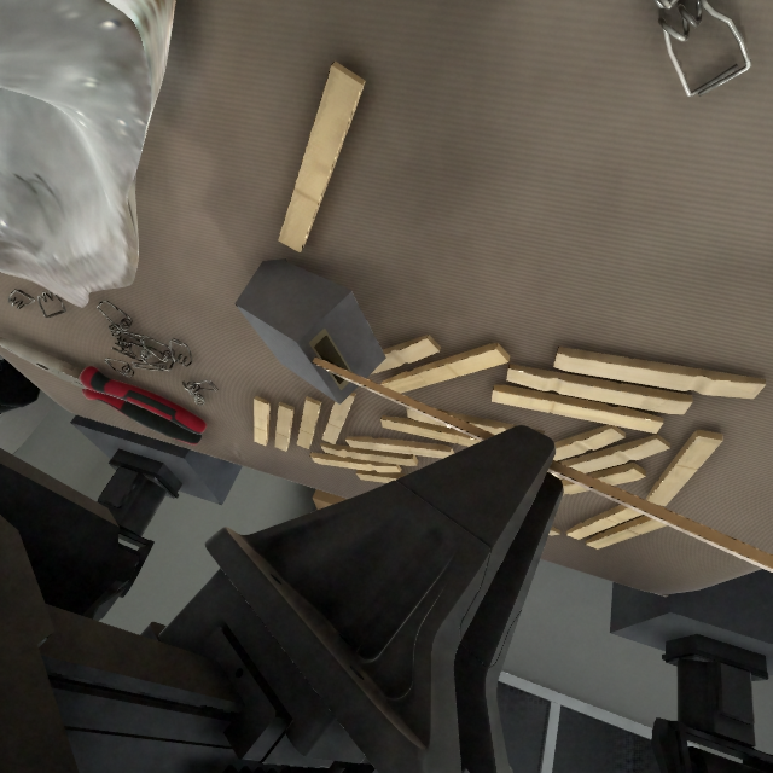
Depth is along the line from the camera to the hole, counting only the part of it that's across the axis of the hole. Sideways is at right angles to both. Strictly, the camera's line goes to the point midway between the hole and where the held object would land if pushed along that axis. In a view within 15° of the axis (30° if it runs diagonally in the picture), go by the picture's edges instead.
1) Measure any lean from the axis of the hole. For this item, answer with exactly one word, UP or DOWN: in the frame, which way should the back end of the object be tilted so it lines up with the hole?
DOWN
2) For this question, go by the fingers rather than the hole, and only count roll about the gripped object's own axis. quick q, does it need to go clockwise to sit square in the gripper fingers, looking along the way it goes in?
yes
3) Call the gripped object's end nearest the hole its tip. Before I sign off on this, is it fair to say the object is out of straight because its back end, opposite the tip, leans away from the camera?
Yes
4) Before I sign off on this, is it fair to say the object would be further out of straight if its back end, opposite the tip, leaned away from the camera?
Yes
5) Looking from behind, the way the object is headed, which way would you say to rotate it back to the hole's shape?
Clockwise.
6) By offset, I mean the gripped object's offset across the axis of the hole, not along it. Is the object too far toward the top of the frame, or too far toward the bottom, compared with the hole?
Too far toward the bottom
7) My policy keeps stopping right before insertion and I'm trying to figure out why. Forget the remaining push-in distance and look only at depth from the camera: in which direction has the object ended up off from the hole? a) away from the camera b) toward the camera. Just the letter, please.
b
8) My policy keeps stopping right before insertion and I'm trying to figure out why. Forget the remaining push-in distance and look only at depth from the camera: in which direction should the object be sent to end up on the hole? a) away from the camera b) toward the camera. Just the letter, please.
a
